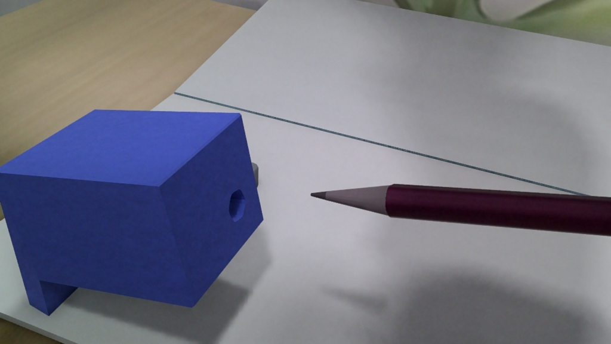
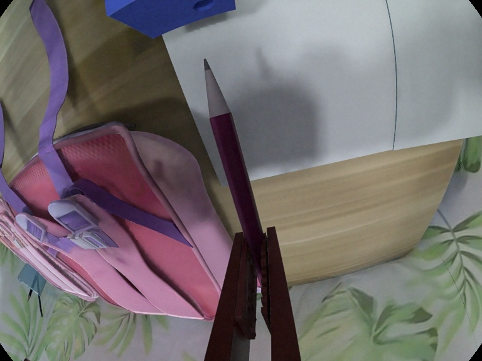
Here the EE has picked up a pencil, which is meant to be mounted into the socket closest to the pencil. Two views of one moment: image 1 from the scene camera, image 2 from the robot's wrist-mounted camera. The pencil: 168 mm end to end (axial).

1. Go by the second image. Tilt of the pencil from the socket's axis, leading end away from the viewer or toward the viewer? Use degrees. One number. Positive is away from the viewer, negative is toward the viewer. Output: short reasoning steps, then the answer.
If it were straight, the pencil would be seen about 75° from end-on
It's seen about 74° from end-on
Its rear end leans 75 - 74 = 1° toward the viewer, so its leading end points away from the viewer
Answer: 1
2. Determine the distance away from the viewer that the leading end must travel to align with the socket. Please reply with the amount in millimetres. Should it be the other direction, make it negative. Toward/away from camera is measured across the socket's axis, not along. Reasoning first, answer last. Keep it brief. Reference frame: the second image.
The second image: leading end at (204, 58), socket at (203, 5)
The first image: leading end at (311, 194), socket at (237, 205)
Let g be the gap along the axis, d the offset away from the second image's camera, and s the offset to the right in the second image
s ≈ -5.2 mm
In the second image it looks 18.7 mm out along the axis: 0.87 g + 0.5 d + 0.02 s = 18.7
In the first image it looks -4.6 mm across the axis (down is positive): 0.89 d - 0.46 s = -4.6
Solving: g = 26.1 mm, d = -7.9 mm
Answer: 7.9
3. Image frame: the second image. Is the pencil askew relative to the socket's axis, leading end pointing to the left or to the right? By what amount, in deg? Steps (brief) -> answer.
Leading end at (204, 58)
50 mm back along its center line: (241, 189)
If it were straight, that would be at (241, 188)
The difference has a component of 0.7 px to the left
At about 2.6 px/mm, that's 0.7 / 2.6 = 0.3 mm
Its rear end leans asin(0.3 / 50) = 0° that way
Answer: 0 degrees
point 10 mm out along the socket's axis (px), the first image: (268, 208)
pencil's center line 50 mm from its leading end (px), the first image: (515, 209)
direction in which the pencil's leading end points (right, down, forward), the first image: [-0.91, -0.05, 0.41]
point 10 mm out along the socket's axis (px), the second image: (209, 24)
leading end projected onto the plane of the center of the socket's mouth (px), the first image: (223, 187)
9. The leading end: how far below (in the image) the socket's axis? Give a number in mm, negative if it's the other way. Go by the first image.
-4.7
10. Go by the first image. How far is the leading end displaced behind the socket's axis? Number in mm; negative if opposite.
-8.2
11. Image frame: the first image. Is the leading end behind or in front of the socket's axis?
in front
